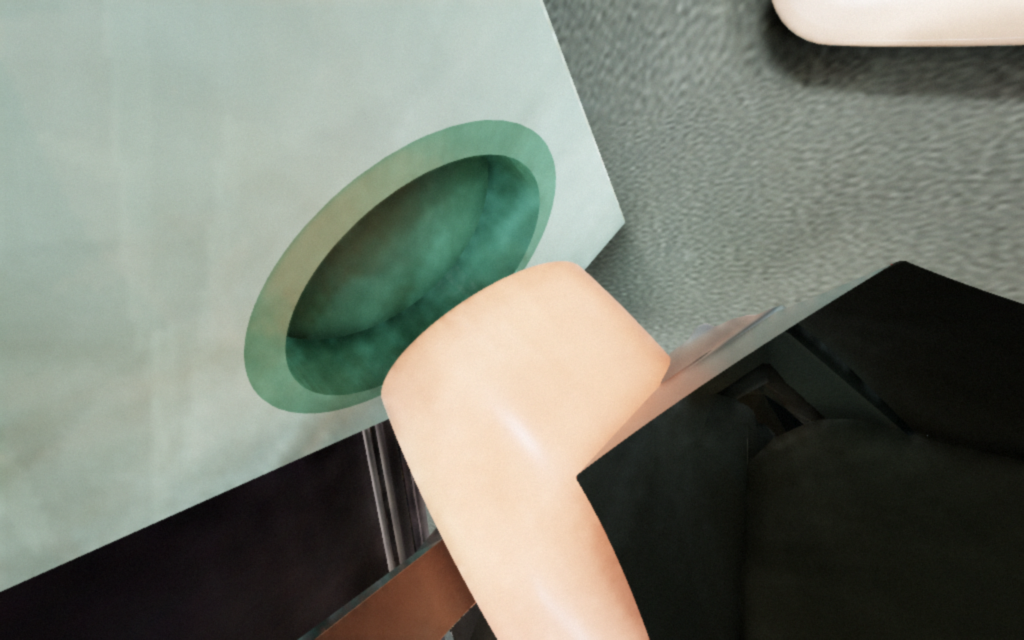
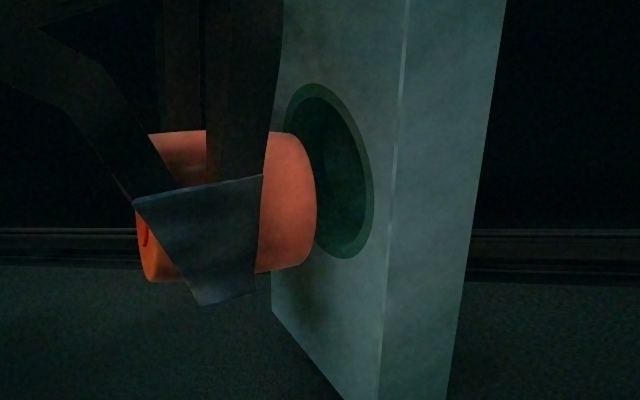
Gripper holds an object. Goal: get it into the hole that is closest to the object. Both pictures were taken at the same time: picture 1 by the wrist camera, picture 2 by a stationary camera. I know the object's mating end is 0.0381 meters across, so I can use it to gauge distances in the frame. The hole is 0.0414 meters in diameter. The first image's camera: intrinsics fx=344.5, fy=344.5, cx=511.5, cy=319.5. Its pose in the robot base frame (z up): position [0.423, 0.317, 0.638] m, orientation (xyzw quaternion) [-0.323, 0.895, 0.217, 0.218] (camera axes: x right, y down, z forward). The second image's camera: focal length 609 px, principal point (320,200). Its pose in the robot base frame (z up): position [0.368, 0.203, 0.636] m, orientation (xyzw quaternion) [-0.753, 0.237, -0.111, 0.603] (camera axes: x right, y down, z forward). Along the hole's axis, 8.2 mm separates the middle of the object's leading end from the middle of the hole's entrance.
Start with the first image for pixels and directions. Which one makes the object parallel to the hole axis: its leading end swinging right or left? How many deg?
Left, 10°

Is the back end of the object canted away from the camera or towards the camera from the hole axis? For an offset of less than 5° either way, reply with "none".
none

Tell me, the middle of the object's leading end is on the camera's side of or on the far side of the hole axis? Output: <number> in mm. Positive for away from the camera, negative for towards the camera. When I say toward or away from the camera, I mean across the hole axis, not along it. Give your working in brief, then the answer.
The first image: leading end at (489,339), hole at (439,292)
The second image: leading end at (292,199), hole at (323,173)
Let g be the gap along the axis, d the offset away from the first image's camera, and s the offset to the right in the first image
s ≈ 0.4 mm
In the first image it looks 10.8 mm out along the axis: 0.9 g + 0.44 d = 10.8
In the second image it looks 5.1 mm across the axis (down is positive): 0.62 d + 0.79 s = 5.1
Solving: g = 8.2 mm, d = 7.7 mm
=> 7.7

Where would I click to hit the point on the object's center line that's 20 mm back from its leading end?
(564,450)

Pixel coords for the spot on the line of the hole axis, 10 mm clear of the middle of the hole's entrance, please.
(486,340)

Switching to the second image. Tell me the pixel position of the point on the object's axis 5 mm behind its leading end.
(274,200)

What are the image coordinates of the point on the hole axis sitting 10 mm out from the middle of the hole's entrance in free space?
(290,180)

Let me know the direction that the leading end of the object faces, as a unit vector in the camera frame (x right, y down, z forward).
[0.92, -0.06, 0.39]

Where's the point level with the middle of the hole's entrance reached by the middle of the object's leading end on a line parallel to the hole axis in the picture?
(317,192)

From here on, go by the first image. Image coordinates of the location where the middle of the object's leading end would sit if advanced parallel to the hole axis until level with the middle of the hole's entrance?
(455,305)

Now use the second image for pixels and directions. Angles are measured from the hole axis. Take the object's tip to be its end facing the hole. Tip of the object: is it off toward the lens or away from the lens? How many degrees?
Toward the lens, 4°

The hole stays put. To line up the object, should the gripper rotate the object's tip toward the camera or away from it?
Rotate the tip 4° away from the camera.

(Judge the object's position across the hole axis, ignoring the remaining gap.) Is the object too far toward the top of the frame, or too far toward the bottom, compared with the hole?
Too far toward the bottom

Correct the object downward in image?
No
